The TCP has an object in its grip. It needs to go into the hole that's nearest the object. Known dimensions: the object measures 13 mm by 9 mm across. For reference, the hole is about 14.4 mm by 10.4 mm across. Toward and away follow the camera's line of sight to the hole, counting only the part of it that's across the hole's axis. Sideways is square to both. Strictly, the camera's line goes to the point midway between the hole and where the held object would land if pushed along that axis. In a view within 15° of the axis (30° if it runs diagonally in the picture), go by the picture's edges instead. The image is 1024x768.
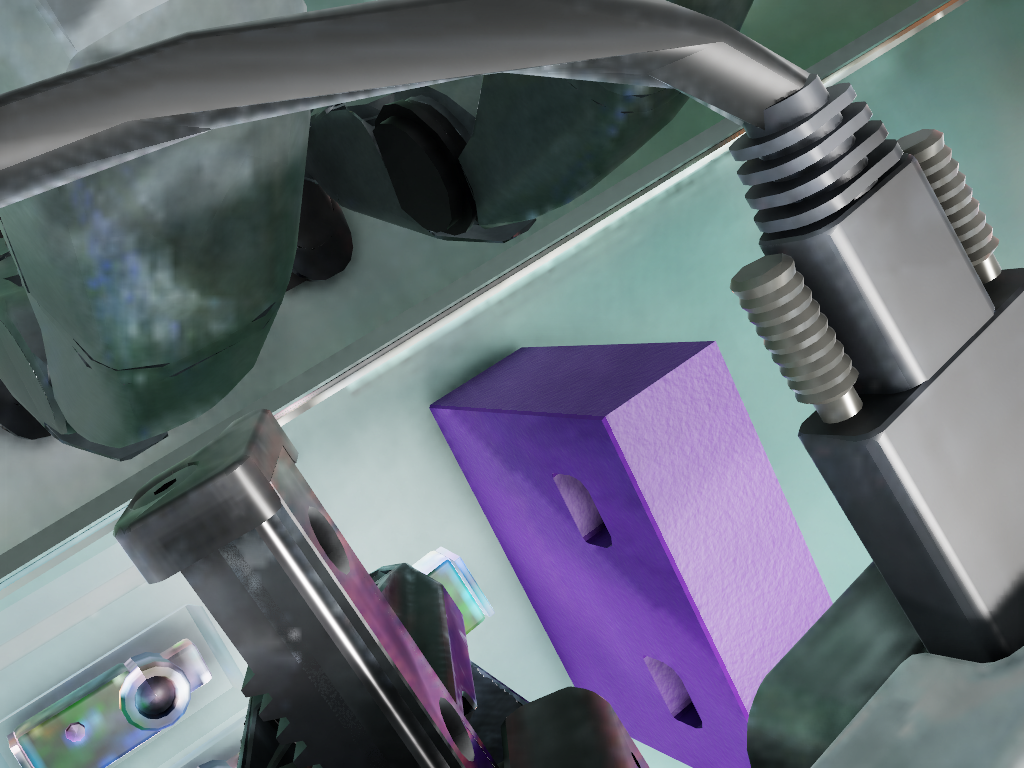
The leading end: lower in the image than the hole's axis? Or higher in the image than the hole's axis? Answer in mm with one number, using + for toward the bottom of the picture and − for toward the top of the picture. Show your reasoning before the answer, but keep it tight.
Leading end at (468, 579), hole at (583, 511)
Gap along the axis ≈ 23.6 mm
Pushed straight in, it lands at (578, 500)
Its miss has a component of 11.7 px toward the top of the picture
Scale that way ≈ 5.96 px/mm
Offset = 11.7 / 5.96 = 2.0 mm
So: -2.0
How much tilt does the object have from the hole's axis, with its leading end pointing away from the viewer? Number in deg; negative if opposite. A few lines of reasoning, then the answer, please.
Leading end at (468, 579)
10 mm back along its center line: (419, 617)
If it were straight, that would be at (418, 614)
The difference has a component of 1.4 px away from the viewer
At about 1.53 px/mm, that's 1.4 / 1.53 = 0.9 mm
Its rear end leans asin(0.9 / 10) = 5° that way, so its leading end points toward the viewer
So: -5
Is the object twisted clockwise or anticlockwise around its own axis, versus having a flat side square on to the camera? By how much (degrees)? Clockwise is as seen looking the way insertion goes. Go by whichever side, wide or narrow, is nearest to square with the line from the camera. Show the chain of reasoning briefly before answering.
Across its leading end, its midline runs from (449, 548) to (486, 608)
Square to the camera, that would run from (444, 548) to (492, 609)
So it's rolled about 25° clockwise
So: 25 degrees clockwise
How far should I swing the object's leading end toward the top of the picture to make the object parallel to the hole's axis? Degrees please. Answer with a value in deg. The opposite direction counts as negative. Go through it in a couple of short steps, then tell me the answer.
Leading end at (468, 579)
10 mm back along its center line: (419, 617)
If it were straight, that would be at (418, 614)
The difference has a component of 3.1 px toward the bottom of the picture
At about 6.39 px/mm, that's 3.1 / 6.39 = 0.5 mm
Its rear end leans asin(0.5 / 10) = 3° that way, so its leading end points toward the top of the picture
So: -3
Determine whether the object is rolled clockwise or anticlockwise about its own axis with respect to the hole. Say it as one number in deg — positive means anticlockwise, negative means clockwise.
-3
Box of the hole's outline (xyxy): [551, 473, 611, 547]
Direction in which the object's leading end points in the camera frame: [0.76, -0.56, 0.32]
